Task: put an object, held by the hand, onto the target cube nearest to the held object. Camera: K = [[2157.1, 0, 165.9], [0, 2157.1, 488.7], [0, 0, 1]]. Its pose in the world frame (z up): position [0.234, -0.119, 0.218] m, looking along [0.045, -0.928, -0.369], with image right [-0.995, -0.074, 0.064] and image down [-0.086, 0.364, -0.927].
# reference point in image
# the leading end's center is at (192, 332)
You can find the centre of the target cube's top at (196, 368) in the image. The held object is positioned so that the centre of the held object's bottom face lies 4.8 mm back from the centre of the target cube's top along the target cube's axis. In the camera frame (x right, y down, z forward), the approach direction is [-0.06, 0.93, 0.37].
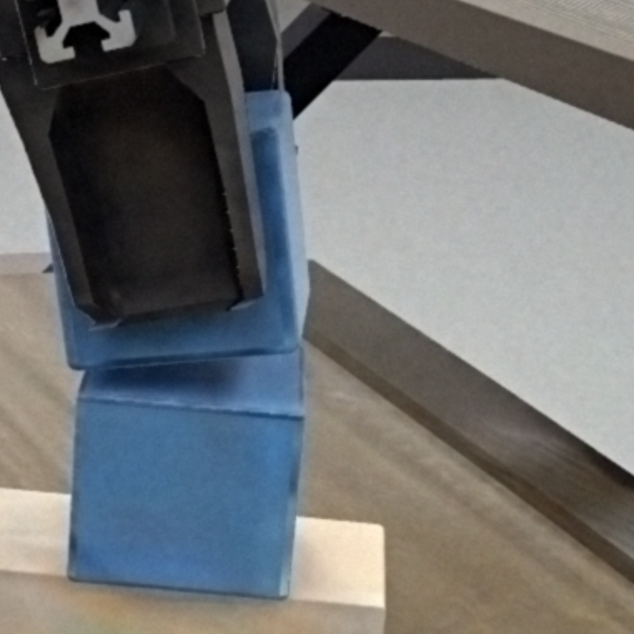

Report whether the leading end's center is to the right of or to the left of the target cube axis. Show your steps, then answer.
Leading end at (192, 332), target cube at (196, 368)
Gap along the axis ≈ 4.8 mm
Pushed straight on, it lands at (190, 366)
Its miss has a component of 6.2 px to the left
Scale that way ≈ 7.4 px/mm
Offset = 6.2 / 7.4 = 0.8 mm
Answer: Left

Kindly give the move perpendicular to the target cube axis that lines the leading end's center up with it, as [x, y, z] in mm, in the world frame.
[-0.9, 0.6, 0.0]

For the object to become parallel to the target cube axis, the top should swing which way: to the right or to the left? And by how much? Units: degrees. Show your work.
Leading end at (192, 332)
10 mm back along its center line: (184, 260)
If it were straight, that would be at (197, 260)
The difference has a component of 13.8 px to the left
At about 7.53 px/mm, that's 13.8 / 7.53 = 1.8 mm
Its top leans asin(1.8 / 10) = 10° that way, so its leading end points to the right
Answer: 10° right

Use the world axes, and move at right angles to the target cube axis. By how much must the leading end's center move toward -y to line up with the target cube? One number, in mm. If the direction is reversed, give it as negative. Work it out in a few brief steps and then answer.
Move to the right ≈ 0.8 mm, along [-1.00, -0.04, 0.00]
Move away from the viewer ≈ -0.6 mm, along [0.04, -1.00, 0.00]
y: 0.8 × -0.04 + -0.6 × -1.0 = 0.6 mm
Answer: -0.6

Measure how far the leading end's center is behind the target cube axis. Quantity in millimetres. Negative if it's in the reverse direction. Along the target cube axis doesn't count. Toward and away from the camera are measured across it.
0.6

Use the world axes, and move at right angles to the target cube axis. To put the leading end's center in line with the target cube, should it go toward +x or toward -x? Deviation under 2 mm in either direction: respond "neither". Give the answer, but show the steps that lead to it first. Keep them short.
Move to the right ≈ 0.8 mm, along [-1.00, -0.04, 0.00]
Move away from the viewer ≈ -0.6 mm, along [0.04, -1.00, 0.00]
x: 0.8 × -1.0 + -0.6 × 0.04 = -0.8 mm
Answer: neither

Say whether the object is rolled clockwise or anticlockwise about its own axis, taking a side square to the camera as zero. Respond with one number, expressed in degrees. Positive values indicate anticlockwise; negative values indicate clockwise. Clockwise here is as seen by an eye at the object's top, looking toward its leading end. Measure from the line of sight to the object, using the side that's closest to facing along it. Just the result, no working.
-8

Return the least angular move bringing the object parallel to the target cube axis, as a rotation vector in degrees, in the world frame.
[-1, -11, 0]
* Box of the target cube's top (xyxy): [72, 326, 309, 414]
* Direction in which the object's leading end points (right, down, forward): [0.12, 0.93, 0.34]
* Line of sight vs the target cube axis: 72°
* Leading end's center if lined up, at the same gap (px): (198, 334)
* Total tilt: 11°
